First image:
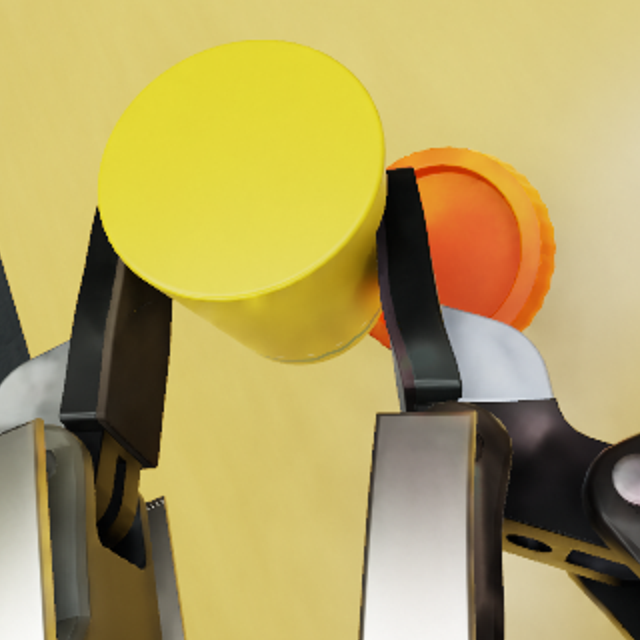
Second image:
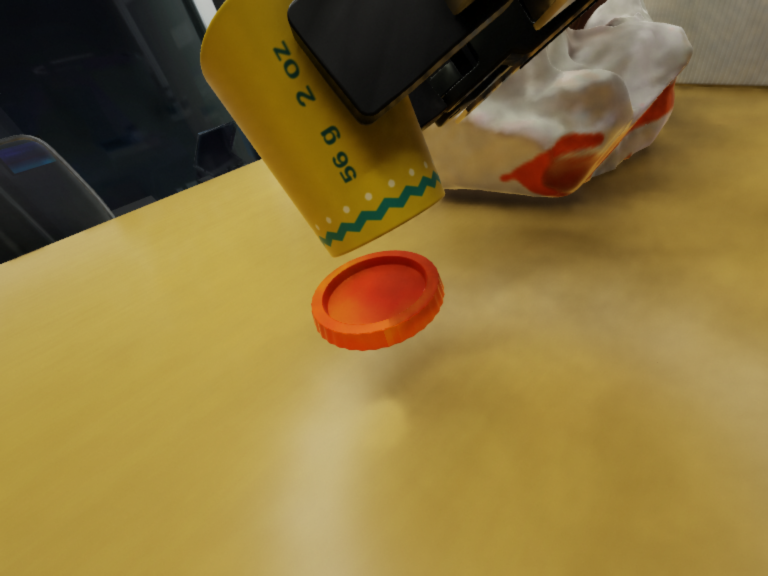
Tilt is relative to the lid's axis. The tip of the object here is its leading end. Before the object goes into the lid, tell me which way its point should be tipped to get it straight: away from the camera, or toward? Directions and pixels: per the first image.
Toward
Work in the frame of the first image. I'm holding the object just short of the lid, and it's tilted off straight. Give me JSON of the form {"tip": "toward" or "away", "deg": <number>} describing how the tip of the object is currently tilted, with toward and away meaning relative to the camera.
{"tip": "away", "deg": 17}
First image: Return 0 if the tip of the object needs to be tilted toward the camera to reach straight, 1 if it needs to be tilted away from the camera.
0
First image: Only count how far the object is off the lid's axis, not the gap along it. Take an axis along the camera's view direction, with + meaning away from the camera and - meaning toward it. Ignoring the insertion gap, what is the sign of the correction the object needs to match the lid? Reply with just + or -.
-
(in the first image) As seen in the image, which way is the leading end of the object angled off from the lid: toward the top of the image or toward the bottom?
bottom
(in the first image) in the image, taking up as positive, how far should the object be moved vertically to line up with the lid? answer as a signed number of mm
+13.8 mm
